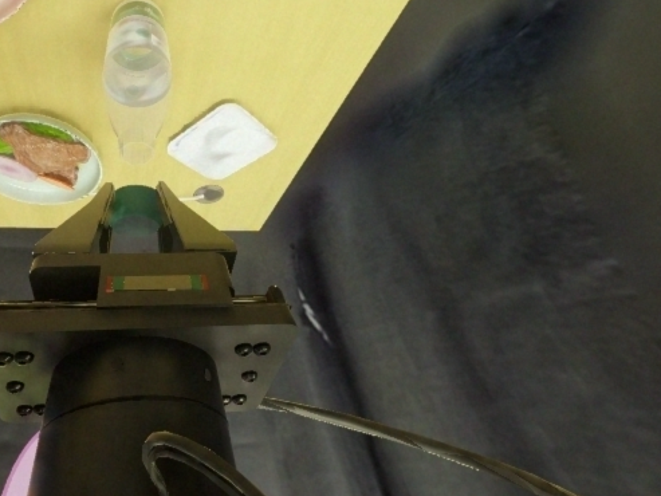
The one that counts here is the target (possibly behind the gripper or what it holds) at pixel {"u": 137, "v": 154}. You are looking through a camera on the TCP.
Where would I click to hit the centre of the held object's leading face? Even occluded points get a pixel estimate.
(136, 198)
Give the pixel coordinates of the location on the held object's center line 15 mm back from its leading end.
(135, 221)
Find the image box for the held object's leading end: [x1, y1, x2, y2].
[110, 184, 162, 211]
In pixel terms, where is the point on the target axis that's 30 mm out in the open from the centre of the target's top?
(136, 190)
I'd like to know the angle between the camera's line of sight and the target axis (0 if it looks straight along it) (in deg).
47°
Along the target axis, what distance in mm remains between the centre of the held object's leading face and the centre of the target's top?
32 mm
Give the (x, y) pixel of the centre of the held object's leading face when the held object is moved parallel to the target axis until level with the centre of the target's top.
(136, 159)
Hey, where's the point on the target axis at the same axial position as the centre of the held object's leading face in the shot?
(136, 193)
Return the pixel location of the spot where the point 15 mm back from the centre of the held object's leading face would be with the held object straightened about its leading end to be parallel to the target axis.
(136, 220)
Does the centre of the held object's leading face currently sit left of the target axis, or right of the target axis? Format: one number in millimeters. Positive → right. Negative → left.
0
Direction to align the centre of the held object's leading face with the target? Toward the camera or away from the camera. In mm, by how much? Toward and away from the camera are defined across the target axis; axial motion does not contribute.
Toward, 5 mm
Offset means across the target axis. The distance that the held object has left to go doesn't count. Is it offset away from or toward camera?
Away
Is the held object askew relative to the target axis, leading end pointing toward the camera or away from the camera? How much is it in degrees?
Toward, 4°
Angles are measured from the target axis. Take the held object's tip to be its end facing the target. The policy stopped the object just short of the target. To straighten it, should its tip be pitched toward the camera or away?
Its tip should be pitched away from the camera.
